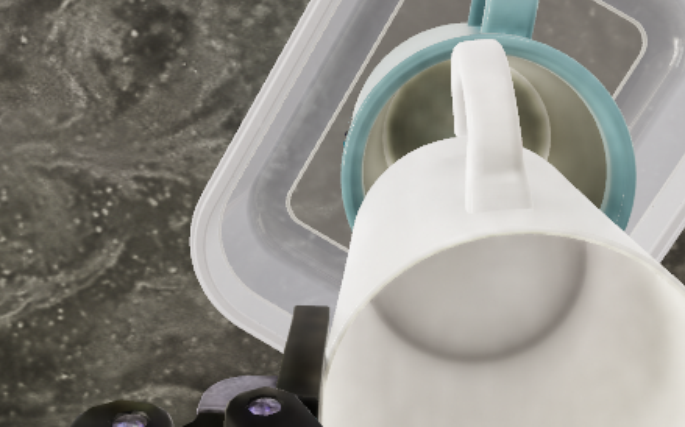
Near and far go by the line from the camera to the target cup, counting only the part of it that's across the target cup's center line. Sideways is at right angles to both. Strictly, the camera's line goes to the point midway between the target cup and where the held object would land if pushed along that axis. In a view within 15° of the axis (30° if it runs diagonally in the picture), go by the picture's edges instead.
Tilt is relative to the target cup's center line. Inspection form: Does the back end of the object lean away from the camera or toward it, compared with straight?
The back end leans 4° away from the camera.
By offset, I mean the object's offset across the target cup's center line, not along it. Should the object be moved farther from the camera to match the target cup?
No
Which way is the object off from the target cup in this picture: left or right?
left
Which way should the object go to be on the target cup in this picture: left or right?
right
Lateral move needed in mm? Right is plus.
10.9 mm
